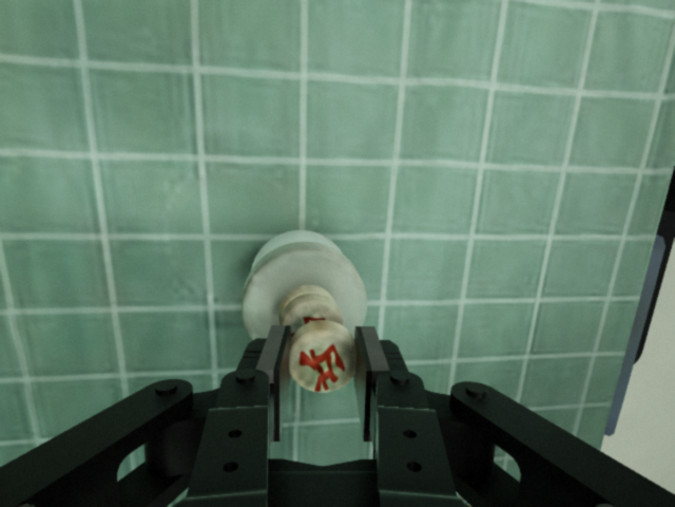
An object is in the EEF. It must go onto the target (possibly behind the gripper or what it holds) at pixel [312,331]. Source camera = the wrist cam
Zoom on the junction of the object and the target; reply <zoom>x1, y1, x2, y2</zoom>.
<zoom>250, 270, 380, 400</zoom>
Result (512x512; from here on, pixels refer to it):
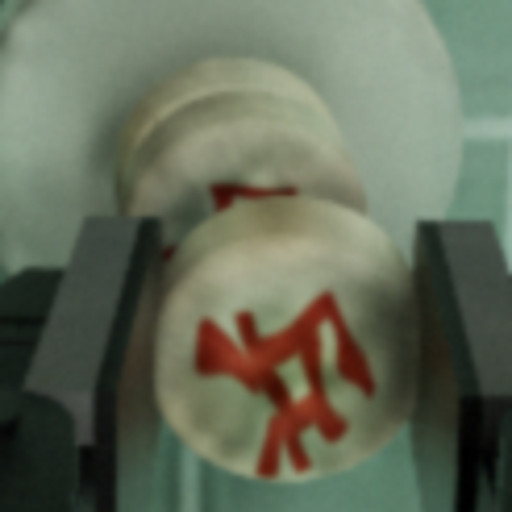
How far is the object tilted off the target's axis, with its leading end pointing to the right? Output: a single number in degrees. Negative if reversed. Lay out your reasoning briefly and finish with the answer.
Leading end at (287, 310)
10 mm back along its center line: (286, 368)
If it were straight, that would be at (300, 368)
The difference has a component of 13.3 px to the left
At about 11.38 px/mm, that's 13.3 / 11.38 = 1.2 mm
Its tail end leans asin(1.2 / 10) = 7° that way, so its leading end points to the right
=> +7
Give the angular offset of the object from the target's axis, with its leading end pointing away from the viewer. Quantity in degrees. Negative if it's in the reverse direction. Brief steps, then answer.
If it were straight, the object would be seen about 31° from end-on
It's seen about 30° from end-on
Its tail end leans 31 - 30 = 1° toward the viewer, so its leading end points away from the viewer
=> +1
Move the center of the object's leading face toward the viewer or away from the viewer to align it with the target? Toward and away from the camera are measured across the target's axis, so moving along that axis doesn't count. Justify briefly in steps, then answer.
Leading end at (287, 310), target at (247, 239)
Gap along the axis ≈ 11.3 mm
Pushed straight on, it lands at (274, 252)
Its miss has a component of 18.0 px away from the viewer
Scale that way ≈ 8.92 px/mm
Offset = 18.0 / 8.92 = 2.0 mm
=> Toward
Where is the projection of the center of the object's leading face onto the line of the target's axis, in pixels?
(259, 297)
